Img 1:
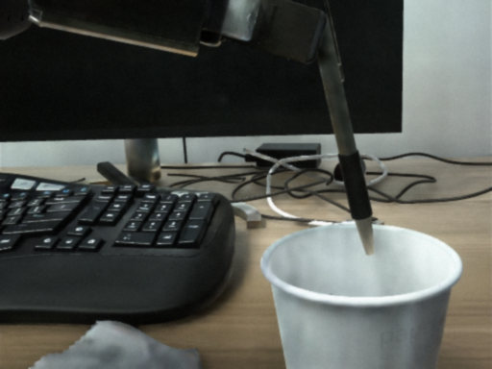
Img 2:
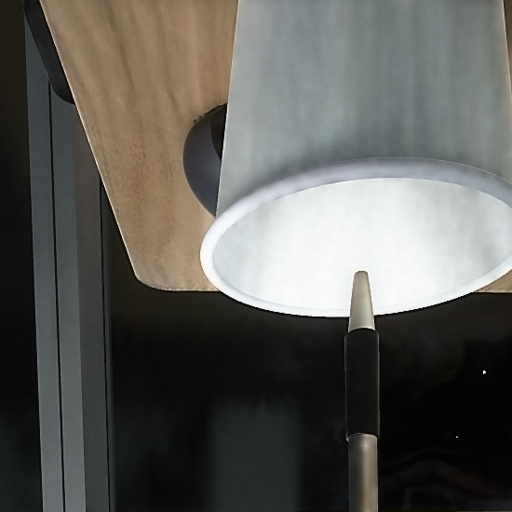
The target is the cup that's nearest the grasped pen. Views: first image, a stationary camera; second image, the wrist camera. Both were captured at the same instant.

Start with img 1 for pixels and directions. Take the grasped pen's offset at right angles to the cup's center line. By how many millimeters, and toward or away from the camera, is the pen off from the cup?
1.2 mm away from the camera.
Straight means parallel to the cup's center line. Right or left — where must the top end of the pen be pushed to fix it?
It must be pushed to the right.
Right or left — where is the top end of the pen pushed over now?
It is pushed over to the left.
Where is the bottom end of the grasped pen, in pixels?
(370,253)
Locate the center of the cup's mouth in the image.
(358,256)
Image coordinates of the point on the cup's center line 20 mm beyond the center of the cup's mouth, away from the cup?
(358,214)
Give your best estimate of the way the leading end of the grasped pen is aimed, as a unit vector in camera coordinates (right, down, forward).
[0.26, 0.93, 0.26]
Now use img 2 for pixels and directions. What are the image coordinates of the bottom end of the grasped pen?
(360,274)
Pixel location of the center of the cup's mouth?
(361,262)
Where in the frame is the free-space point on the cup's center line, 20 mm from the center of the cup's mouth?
(361,337)
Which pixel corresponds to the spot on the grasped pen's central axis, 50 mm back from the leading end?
(362,444)
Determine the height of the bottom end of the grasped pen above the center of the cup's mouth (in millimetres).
1.1 mm
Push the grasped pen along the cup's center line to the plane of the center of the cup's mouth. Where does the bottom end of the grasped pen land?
(360,270)
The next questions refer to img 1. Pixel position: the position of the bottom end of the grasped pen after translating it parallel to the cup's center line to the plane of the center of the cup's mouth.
(370,255)
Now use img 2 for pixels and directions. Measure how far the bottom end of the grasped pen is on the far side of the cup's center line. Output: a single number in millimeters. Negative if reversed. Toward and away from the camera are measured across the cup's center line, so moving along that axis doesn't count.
+5.5
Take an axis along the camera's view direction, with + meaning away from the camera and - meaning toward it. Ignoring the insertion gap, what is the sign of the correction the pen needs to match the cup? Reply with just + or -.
-
